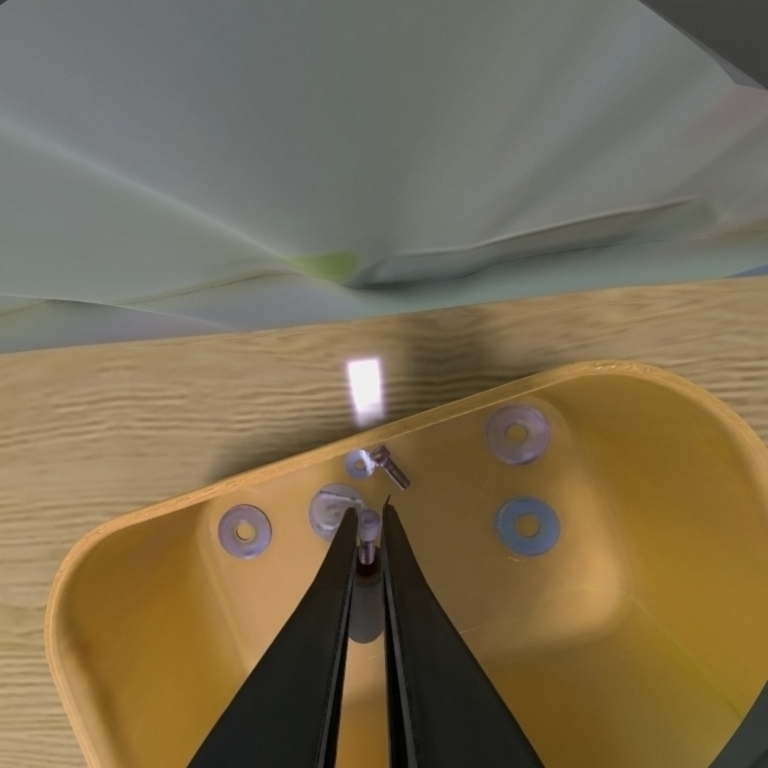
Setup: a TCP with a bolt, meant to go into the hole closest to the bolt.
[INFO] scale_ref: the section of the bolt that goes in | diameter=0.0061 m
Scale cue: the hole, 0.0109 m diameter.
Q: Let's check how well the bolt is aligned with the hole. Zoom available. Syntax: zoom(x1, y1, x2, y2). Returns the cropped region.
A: zoom(300, 490, 410, 600)
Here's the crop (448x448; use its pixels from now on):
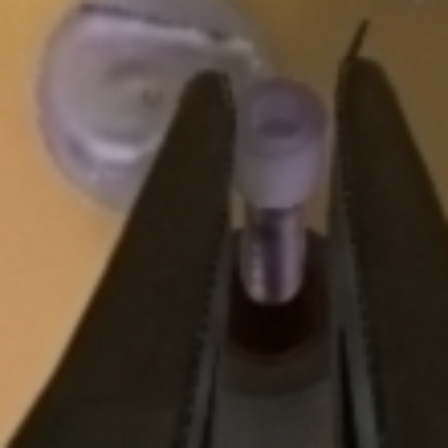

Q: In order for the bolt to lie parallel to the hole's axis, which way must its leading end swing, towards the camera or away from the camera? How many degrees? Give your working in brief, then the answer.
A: Leading end at (272, 275)
20 mm back along its center line: (277, 134)
If it were straight, that would be at (277, 111)
The difference has a component of 21.4 px towards the camera
At about 8.04 px/mm, that's 21.4 / 8.04 = 2.7 mm
Its back end leans asin(2.7 / 20) = 8° that way, so its leading end points away from the camera
Answer: Towards, 8°

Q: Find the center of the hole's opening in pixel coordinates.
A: (270, 301)

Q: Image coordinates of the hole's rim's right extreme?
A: (323, 301)

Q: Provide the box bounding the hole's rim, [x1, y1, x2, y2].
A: [217, 254, 322, 354]

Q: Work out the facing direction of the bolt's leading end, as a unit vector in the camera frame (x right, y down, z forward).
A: [-0.05, 0.93, 0.36]

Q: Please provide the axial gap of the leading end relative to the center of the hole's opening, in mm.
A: 3.4 mm

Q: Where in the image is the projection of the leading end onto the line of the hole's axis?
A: (271, 275)

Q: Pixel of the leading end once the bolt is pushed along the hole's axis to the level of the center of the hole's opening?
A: (271, 302)
